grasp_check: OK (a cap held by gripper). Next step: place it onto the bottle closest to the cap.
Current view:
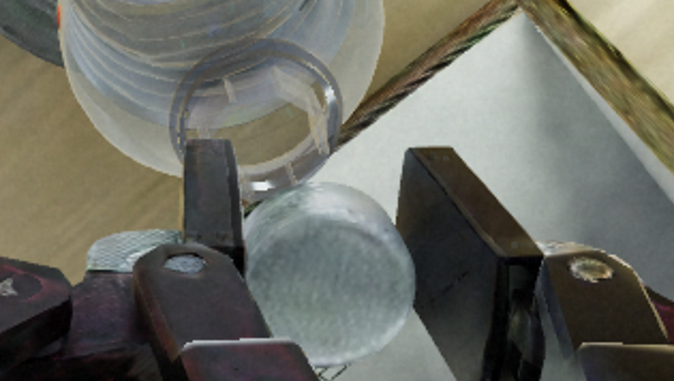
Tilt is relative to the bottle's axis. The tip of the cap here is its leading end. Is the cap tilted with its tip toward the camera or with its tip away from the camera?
It's tilted 6.9° with its tip away from the camera.
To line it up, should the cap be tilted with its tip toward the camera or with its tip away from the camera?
Tilt it 6.9° with its tip toward the camera.
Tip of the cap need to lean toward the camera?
Yes
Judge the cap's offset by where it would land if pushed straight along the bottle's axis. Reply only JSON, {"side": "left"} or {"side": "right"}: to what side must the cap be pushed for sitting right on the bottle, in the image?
{"side": "left"}
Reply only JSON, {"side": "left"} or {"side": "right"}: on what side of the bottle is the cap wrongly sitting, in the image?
{"side": "right"}
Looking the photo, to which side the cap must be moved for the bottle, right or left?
Left
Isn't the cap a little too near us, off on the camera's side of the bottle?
No
